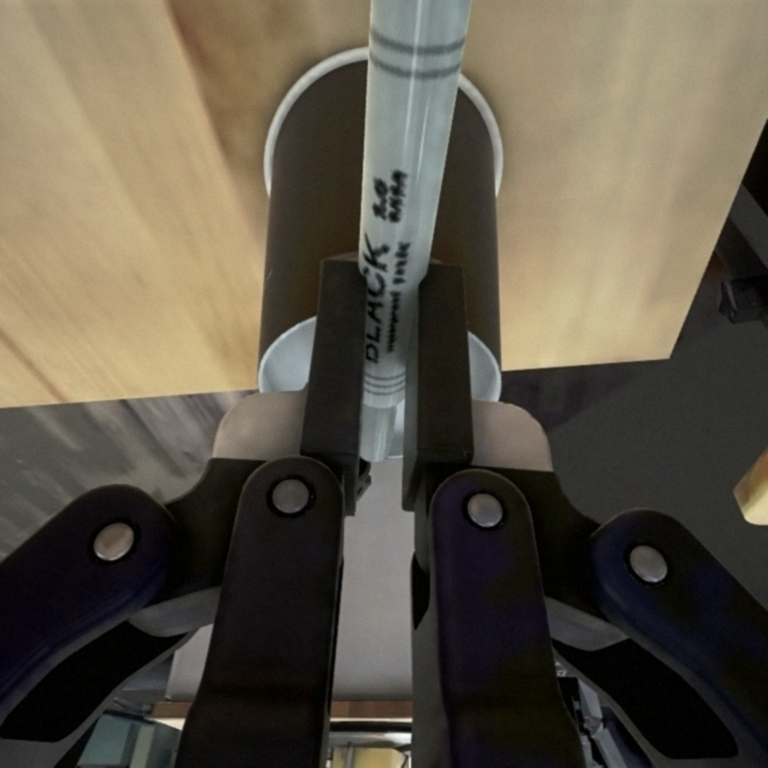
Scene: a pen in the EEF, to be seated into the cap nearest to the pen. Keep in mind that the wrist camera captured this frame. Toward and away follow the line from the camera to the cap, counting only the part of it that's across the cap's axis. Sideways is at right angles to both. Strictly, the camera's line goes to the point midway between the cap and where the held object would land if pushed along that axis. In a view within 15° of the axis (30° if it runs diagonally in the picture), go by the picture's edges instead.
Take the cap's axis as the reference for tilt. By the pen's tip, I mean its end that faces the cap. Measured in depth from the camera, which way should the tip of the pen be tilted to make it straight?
Toward the camera

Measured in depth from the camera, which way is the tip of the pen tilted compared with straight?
Away from the camera

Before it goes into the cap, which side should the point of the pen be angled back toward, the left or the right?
It should be angled back toward the left.

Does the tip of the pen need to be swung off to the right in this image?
No.

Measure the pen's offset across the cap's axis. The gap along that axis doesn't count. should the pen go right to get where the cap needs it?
no

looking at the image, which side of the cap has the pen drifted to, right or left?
right

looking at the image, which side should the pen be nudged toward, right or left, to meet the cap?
left
